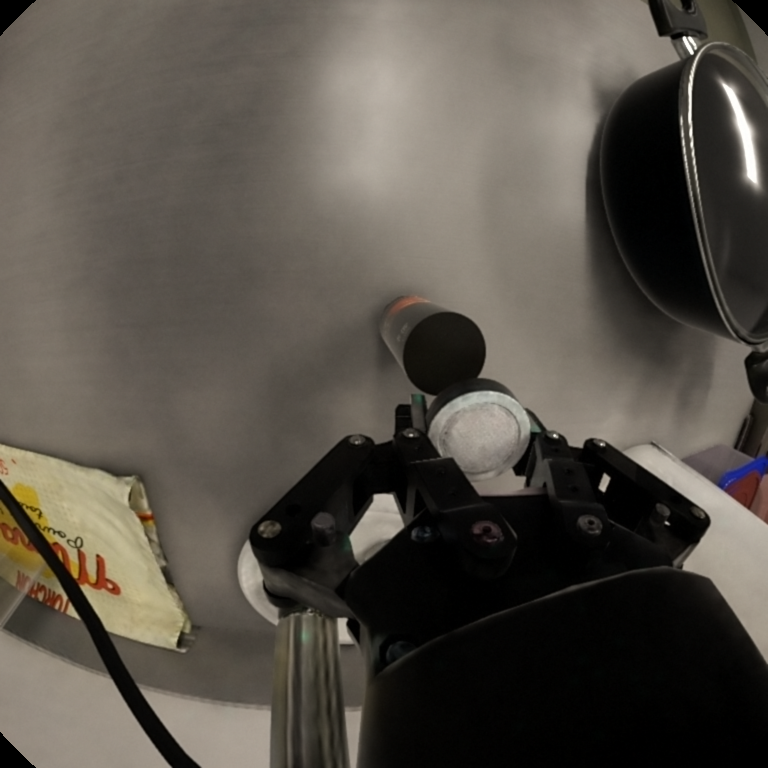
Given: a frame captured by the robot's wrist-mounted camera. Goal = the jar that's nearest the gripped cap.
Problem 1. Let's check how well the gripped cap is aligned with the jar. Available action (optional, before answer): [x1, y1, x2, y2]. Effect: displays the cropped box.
[290, 260, 580, 550]
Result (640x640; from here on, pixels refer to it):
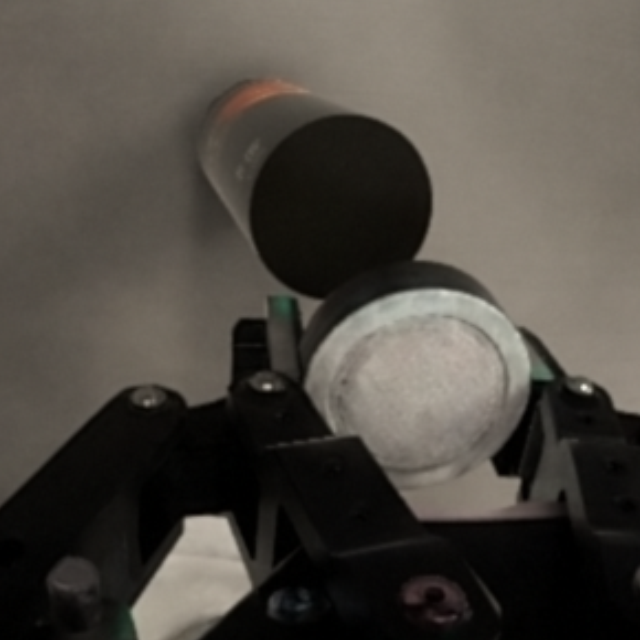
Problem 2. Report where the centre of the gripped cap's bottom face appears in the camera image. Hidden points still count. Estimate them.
[405, 362]
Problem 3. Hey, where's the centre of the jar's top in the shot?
[344, 210]
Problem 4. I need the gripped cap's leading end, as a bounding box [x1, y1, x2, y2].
[297, 260, 509, 450]
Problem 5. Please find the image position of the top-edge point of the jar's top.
[348, 113]
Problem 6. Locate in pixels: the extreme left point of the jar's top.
[247, 213]
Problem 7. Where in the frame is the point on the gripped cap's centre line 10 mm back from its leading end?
[416, 390]
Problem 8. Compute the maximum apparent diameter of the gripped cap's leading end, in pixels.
217 px
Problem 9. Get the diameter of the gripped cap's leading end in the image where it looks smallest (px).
184 px
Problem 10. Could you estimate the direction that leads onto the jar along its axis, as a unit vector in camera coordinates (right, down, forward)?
[-0.13, -0.32, 0.94]
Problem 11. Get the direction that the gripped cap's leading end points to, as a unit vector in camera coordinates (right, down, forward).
[0.03, -0.40, 0.92]
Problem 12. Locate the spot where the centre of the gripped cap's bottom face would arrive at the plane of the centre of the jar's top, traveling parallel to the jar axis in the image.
[357, 304]
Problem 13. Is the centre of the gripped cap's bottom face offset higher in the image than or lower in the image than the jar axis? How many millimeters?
lower, 21 mm
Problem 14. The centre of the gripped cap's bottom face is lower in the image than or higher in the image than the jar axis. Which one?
lower
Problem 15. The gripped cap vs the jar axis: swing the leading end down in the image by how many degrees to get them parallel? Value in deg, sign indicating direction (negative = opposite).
+5
